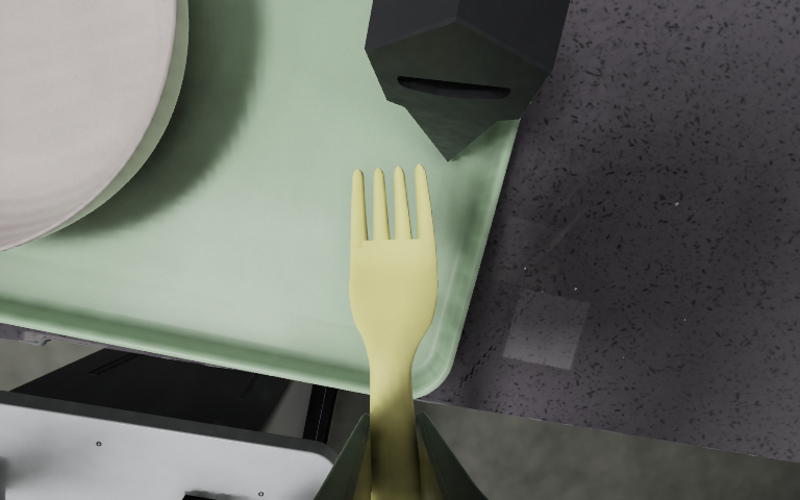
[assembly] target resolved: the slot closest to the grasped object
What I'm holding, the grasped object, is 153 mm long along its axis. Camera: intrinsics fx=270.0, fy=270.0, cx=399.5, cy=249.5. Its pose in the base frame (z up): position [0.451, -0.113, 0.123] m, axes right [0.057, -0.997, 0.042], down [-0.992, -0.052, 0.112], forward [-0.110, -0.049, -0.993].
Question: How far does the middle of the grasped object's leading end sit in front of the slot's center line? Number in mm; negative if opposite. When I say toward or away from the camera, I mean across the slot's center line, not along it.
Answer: -6.0
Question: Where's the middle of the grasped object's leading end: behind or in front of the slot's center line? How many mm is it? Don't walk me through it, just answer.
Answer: behind, 6.0 mm
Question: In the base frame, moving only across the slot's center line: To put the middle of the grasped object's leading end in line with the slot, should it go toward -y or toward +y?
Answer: -y
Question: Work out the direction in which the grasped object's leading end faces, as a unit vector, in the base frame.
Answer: [1.00, 0.10, 0.01]
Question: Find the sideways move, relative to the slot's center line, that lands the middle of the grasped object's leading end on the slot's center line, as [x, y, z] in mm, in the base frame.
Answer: [-1.8, -12.3, 6.5]
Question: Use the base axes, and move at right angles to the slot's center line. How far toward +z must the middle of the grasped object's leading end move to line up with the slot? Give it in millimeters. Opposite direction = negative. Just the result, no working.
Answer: 6.5
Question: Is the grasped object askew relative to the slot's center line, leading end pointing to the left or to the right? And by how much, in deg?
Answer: left, 14°
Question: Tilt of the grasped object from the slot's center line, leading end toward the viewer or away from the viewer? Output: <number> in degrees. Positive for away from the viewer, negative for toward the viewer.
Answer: -1
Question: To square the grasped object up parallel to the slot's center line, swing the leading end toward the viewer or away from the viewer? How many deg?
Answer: away, 1°
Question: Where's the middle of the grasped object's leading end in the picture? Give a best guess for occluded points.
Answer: [388, 167]
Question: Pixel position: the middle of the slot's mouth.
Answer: [451, 89]
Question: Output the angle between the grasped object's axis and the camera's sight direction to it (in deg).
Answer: 80°
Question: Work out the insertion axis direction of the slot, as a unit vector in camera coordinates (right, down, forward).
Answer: [0.20, -0.97, -0.10]
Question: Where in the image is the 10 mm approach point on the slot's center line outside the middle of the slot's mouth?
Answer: [443, 128]
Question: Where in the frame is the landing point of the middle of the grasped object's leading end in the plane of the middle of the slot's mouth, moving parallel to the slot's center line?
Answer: [403, 90]
